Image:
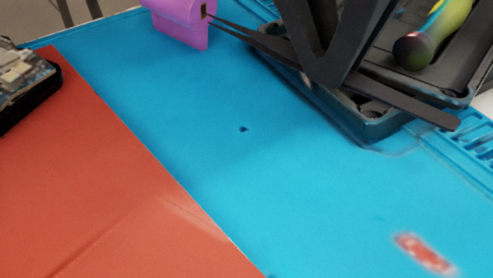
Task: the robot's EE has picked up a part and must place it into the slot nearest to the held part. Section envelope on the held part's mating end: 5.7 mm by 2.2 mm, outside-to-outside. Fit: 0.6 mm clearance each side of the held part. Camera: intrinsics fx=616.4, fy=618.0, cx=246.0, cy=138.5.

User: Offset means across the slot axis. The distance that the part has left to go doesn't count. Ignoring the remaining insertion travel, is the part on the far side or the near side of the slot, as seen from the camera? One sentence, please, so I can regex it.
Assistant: It is on the far side.
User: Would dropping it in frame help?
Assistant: No
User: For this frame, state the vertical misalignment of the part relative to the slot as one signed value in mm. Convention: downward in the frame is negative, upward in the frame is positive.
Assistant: -2.3 mm
